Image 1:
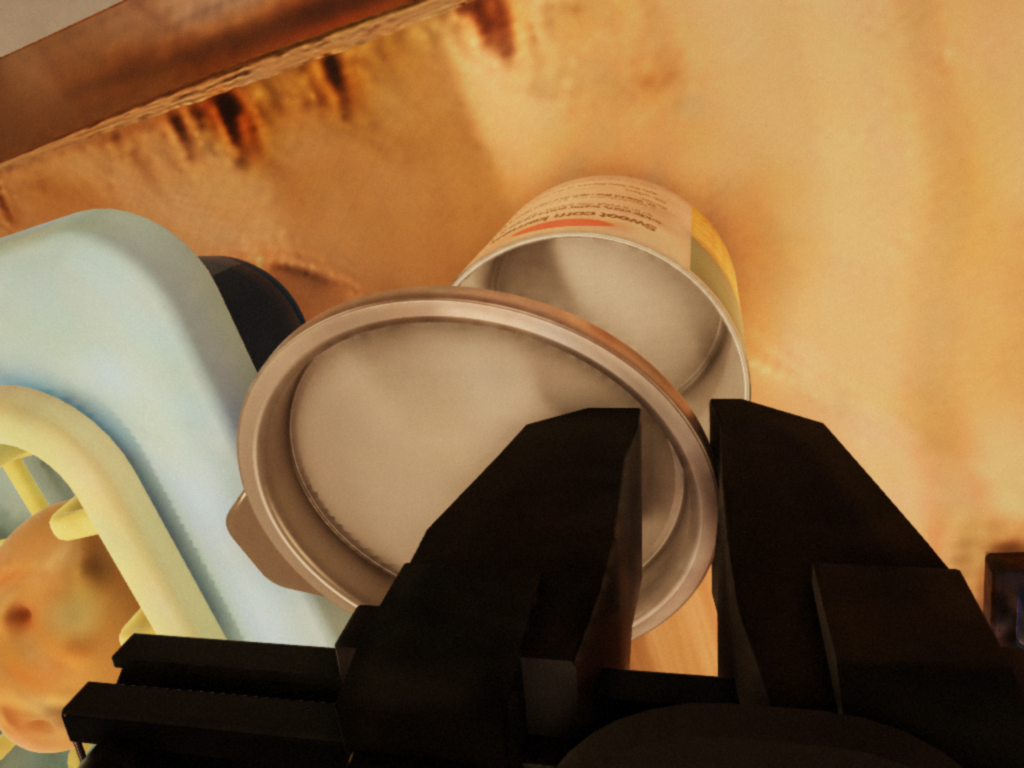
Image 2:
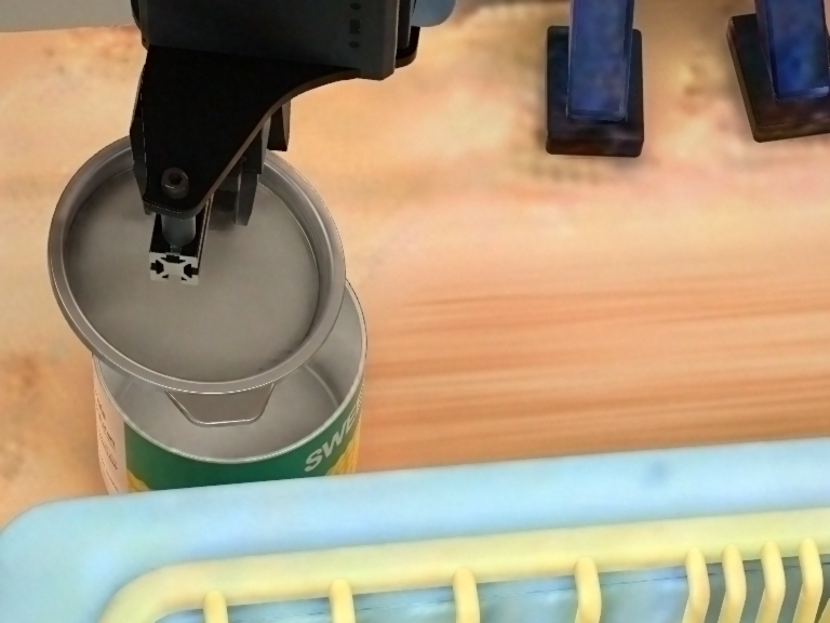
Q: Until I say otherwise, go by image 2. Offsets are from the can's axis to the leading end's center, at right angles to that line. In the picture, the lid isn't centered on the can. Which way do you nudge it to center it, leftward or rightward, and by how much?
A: Rightward, 8 mm

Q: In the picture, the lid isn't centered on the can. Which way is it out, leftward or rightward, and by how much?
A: Leftward, 8 mm

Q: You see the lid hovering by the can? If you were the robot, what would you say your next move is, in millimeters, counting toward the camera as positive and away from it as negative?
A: -6 mm

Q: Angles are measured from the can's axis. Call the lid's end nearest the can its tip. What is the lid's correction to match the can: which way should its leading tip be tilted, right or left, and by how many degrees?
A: Right, 11 degrees

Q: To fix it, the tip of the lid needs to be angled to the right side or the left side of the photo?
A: It needs to be angled to the right side.

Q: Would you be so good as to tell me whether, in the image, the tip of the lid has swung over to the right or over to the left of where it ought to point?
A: It has swung 11° over to the left.
